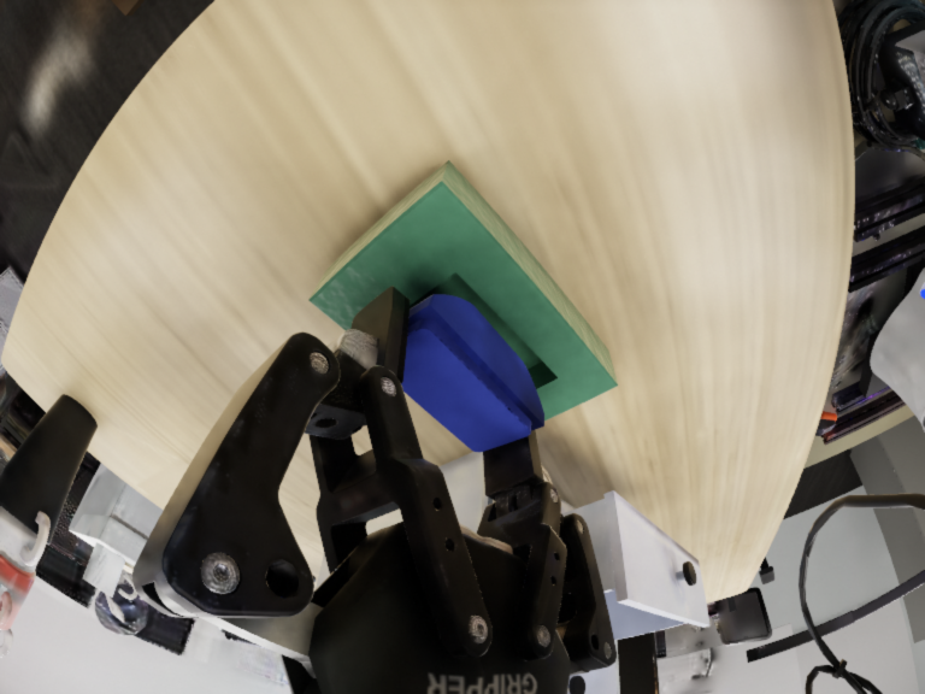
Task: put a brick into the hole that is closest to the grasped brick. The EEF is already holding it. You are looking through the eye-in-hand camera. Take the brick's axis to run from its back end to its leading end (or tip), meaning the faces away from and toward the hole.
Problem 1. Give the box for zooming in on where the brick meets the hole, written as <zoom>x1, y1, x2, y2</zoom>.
<zoom>320, 180, 700, 560</zoom>
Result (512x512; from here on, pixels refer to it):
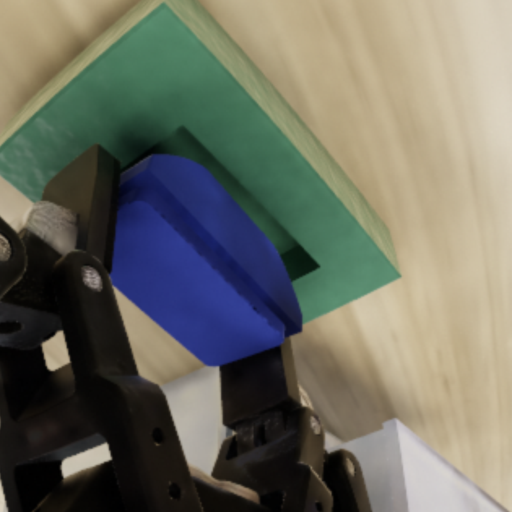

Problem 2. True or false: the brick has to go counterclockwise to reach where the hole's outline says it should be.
True.

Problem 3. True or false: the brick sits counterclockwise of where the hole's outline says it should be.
False.

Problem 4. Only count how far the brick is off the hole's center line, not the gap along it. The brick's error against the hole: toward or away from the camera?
Toward

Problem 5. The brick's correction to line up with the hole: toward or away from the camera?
Away

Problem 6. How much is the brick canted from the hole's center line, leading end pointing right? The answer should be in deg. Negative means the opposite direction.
4.8

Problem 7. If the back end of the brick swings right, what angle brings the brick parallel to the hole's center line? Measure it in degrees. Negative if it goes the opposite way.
4.8

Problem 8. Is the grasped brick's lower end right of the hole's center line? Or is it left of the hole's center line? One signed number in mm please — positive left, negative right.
5.4

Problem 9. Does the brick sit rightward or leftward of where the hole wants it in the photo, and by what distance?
Leftward, 5.4 mm
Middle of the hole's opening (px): [214, 229]
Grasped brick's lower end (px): [195, 232]
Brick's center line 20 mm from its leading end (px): [183, 283]
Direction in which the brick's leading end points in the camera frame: [0.15, -0.65, 0.74]
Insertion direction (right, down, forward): [0.07, -0.66, 0.75]
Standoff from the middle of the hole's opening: 4.8 mm
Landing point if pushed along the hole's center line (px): [196, 220]
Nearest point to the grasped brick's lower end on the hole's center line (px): [213, 240]
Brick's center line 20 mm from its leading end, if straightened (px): [190, 284]
